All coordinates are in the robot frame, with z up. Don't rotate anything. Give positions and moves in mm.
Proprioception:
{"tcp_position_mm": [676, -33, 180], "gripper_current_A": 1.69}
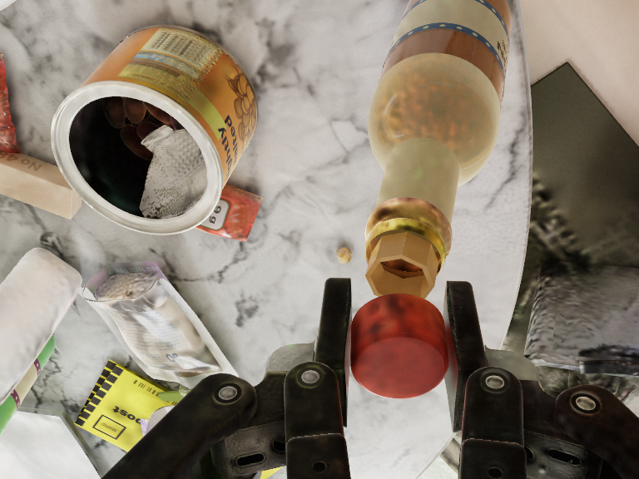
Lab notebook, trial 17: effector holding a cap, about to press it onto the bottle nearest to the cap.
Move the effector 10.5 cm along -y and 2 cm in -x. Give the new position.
[656, -138, 180]
